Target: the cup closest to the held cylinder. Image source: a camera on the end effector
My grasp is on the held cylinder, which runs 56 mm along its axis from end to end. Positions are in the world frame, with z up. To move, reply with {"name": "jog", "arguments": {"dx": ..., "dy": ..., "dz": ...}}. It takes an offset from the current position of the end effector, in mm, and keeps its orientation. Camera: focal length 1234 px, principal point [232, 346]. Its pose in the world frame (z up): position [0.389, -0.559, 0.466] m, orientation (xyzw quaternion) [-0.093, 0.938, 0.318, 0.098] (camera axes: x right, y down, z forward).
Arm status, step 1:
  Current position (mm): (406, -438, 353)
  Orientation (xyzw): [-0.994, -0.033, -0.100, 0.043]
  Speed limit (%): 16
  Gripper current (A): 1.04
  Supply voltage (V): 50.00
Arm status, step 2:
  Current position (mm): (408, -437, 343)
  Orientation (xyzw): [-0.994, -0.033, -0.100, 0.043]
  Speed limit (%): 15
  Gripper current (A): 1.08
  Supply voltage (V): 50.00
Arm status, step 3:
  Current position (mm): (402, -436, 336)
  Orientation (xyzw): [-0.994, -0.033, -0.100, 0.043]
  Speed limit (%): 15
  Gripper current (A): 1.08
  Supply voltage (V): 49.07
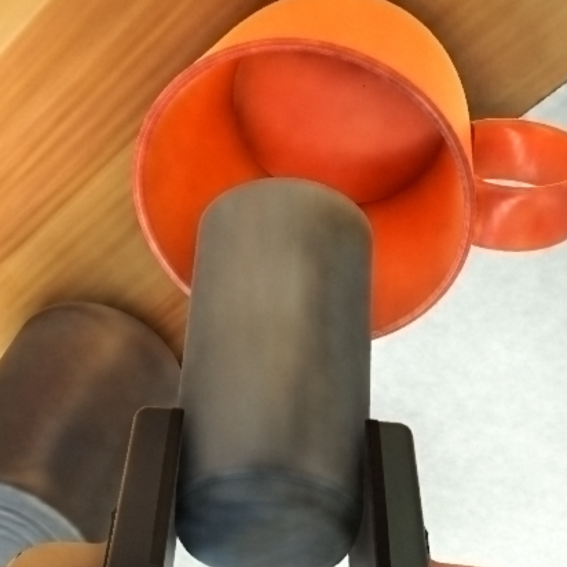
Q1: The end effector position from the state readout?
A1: (402, -436, 336)
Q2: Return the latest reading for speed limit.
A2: 15%
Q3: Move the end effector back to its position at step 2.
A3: {"name": "jog", "arguments": {"dx": 6, "dy": -1, "dz": 7}}
